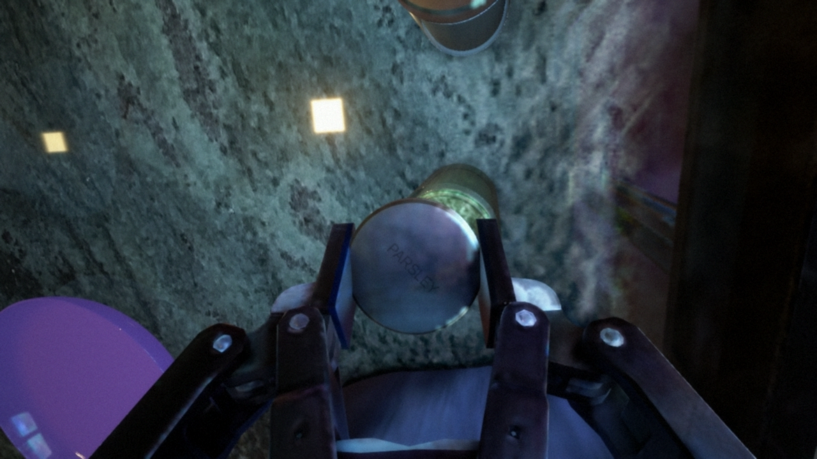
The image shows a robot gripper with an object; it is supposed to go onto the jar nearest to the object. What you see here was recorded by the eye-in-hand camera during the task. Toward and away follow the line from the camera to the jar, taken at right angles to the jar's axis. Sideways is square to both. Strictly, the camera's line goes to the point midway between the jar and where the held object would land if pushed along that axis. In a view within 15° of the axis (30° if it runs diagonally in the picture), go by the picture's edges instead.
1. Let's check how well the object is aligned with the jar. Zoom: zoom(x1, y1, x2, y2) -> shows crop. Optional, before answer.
zoom(320, 130, 550, 360)
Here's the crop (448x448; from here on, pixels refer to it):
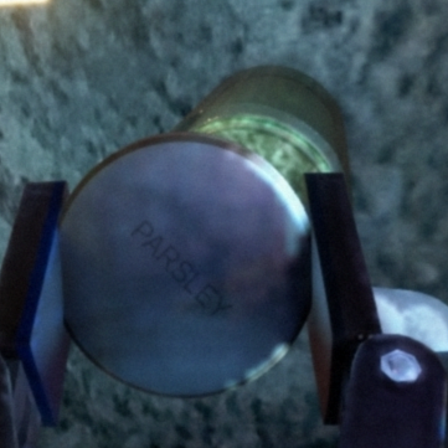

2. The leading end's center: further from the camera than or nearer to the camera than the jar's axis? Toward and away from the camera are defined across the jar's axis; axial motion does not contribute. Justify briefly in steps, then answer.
Leading end at [184, 255], jar at [239, 220]
Gap along the axis ≈ 13.1 mm
Pushed straight on, it lands at [196, 232]
Its miss has a component of 28.0 px further from the camera
Scale that way ≈ 4.83 px/mm
Offset = 28.0 / 4.83 = 5.8 mm
Answer: Further

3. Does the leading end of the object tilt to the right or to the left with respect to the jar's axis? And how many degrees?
Left, 4°

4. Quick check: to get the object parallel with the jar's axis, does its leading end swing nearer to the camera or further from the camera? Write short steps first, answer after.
If it were straight, the object would be seen about 23° from end-on
It's seen about 11° from end-on
Its back end leans 23 - 11 = 12° nearer to the camera, so its leading end points further from the camera
Answer: Nearer

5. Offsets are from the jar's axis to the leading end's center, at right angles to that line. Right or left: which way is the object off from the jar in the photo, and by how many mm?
Left, 6.8 mm

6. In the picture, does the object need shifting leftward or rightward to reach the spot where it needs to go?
It needs shifting rightward.

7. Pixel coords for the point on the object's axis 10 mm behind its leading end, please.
[182, 266]

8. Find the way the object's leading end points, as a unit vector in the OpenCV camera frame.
[0.05, -0.11, 0.99]

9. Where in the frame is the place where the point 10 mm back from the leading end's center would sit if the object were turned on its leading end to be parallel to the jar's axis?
[174, 275]
